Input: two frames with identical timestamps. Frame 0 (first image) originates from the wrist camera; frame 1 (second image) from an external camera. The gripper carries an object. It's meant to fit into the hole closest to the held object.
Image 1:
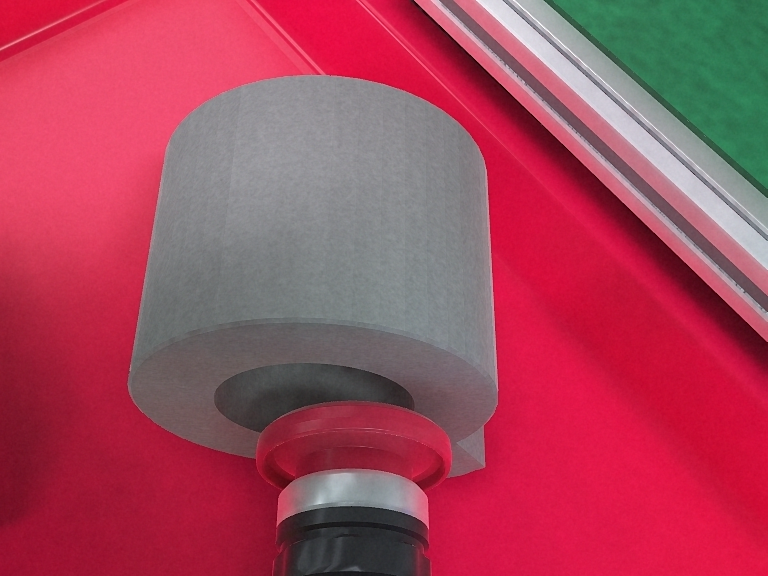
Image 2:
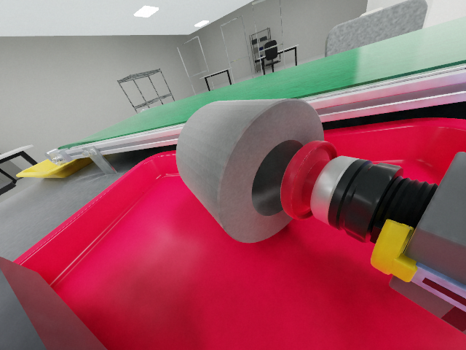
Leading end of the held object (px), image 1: (354,432)
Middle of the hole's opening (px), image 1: (314,405)
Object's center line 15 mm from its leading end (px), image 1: (353,503)
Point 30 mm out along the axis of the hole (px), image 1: (306,553)
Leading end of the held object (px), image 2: (301,178)
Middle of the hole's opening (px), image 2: (282,180)
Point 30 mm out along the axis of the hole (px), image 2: (348,211)
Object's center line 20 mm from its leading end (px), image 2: (345,193)
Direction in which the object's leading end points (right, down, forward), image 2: [-0.56, -0.29, 0.78]
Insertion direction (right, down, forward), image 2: [-0.56, -0.34, 0.75]
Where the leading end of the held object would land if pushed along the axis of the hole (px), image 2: (293,175)
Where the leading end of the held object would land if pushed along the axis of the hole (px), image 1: (355,409)

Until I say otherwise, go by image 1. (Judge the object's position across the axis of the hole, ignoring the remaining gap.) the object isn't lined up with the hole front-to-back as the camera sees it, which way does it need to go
forward, toward the camera

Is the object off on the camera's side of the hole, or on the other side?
the other side

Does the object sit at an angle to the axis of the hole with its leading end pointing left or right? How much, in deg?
Left, 1 deg

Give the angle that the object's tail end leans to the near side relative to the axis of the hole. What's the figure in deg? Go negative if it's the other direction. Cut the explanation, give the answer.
3

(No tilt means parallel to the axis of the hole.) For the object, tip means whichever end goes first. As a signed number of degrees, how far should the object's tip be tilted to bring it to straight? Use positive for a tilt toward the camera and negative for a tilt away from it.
+3°

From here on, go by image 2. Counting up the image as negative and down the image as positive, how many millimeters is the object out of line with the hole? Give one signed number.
-5 mm
